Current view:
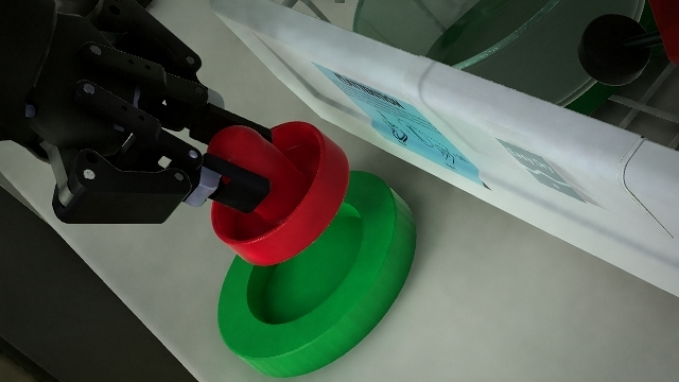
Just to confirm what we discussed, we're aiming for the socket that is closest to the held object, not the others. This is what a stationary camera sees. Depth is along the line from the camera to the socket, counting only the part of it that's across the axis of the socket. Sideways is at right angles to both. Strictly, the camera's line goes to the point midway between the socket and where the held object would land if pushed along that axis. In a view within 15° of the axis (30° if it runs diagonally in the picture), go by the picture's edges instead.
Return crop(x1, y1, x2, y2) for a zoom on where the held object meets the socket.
crop(190, 52, 520, 382)
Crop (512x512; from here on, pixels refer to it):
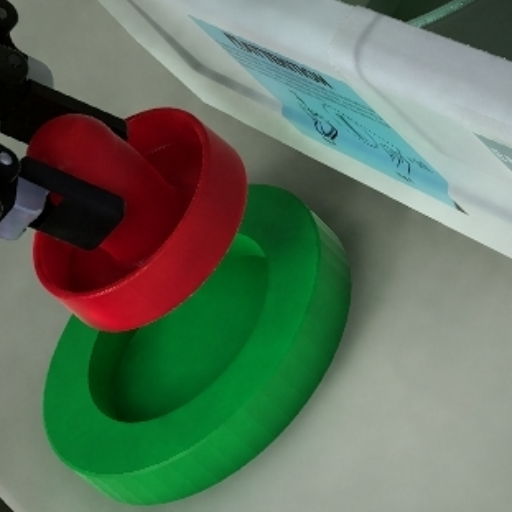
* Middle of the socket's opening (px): (176, 325)
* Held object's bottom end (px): (158, 234)
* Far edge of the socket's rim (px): (132, 282)
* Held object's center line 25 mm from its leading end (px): (109, 193)
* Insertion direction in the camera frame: [0.60, 0.58, 0.55]
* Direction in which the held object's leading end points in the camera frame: [0.60, 0.53, 0.60]
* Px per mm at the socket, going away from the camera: 1.7
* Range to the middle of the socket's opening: 74.1 cm
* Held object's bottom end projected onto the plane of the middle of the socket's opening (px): (224, 295)
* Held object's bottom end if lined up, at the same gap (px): (110, 265)

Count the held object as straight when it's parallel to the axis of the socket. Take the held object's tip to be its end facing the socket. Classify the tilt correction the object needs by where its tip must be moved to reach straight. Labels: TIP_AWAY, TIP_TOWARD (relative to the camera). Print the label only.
TIP_TOWARD

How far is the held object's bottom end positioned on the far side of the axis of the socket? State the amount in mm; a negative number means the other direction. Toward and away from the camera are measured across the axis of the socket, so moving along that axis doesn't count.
-9.2

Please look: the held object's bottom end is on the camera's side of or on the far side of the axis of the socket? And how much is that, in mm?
9.2 mm to the camera's side
